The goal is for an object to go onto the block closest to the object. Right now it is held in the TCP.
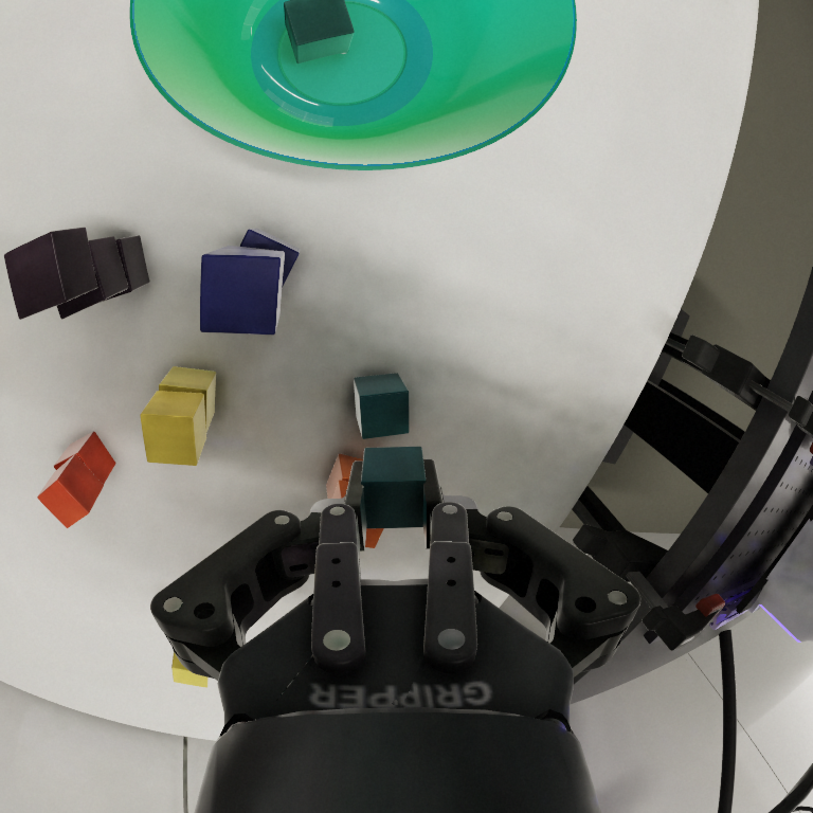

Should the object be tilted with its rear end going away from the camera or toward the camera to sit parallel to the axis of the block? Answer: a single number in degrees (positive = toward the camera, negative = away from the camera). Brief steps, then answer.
Leading end at [393, 469]
20 mm back along its center line: [394, 497]
If it were straight, that would be at [404, 497]
The difference has a component of 2.5 px toward the camera
At about 1.79 px/mm, that's 2.5 / 1.79 = 1.4 mm
Its rear end leans asin(1.4 / 20) = 4° that way, so its leading end points away from the camera
So: -4
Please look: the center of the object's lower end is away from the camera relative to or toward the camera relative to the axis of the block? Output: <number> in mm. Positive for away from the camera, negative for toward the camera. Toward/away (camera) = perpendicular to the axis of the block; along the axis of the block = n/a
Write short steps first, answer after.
Leading end at [393, 469], block at [385, 415]
Gap along the axis ≈ 34.2 mm
Pushed straight on, it lands at [380, 432]
Its miss has a component of 13.4 px away from the camera
Scale that way ≈ 1.64 px/mm
Offset = 13.4 / 1.64 = 8.2 mm
So: 8.2
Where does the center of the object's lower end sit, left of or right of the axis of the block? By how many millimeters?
left, 5.7 mm
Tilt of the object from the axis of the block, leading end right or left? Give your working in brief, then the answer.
Leading end at [393, 469]
20 mm back along its center line: [394, 497]
If it were straight, that would be at [404, 497]
The difference has a component of 9.5 px left
At about 2.41 px/mm, that's 9.5 / 2.41 = 3.9 mm
Its rear end leans asin(3.9 / 20) = 11° that way, so its leading end points right
So: right
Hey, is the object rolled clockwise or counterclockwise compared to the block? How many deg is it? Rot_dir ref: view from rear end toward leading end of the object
0 degrees
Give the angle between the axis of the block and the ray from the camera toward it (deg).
30 degrees
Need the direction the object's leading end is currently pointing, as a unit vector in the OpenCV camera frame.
[-0.03, -0.45, 0.89]
